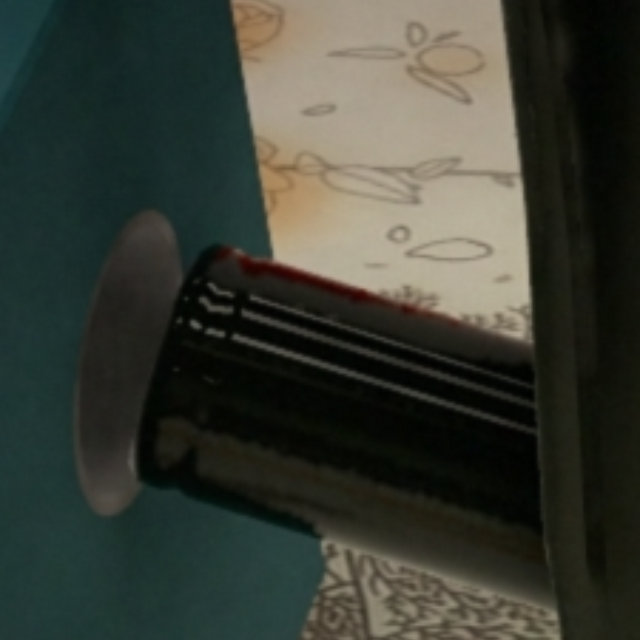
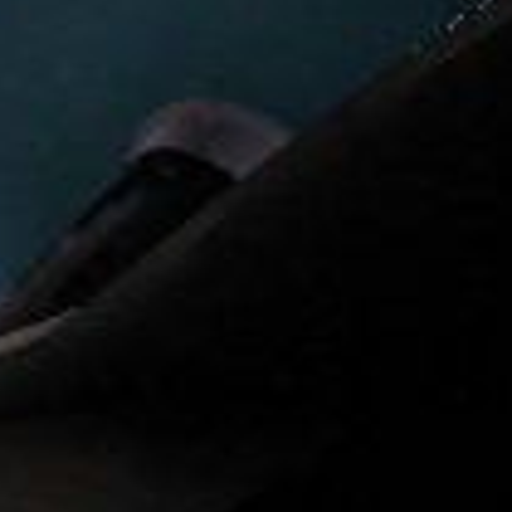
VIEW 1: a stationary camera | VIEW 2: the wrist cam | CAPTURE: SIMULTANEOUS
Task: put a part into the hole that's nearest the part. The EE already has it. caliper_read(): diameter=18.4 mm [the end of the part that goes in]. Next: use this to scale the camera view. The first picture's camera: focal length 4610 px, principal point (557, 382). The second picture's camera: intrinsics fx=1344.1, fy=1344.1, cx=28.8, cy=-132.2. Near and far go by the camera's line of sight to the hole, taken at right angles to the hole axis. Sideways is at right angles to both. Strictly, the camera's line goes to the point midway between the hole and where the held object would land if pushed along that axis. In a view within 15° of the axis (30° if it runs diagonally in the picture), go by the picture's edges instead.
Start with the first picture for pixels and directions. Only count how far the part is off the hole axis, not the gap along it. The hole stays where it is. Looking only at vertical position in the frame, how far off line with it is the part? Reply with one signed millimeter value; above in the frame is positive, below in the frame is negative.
+0.7 mm
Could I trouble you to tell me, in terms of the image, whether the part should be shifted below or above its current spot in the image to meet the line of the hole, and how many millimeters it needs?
Below, 0.7 mm
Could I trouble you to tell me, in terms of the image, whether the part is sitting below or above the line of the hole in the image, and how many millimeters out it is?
Above, 0.7 mm
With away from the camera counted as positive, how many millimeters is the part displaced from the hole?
-1.8 mm
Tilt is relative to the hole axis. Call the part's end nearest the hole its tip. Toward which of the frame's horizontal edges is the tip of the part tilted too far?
Toward the top edge
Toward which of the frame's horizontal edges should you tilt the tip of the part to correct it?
Toward the bottom edge
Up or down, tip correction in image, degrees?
Down 9°
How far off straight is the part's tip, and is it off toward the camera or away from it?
13°, toward the camera
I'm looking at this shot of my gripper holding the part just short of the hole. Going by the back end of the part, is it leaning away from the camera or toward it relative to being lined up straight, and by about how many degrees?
Away from the camera, 13°
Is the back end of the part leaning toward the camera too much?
No
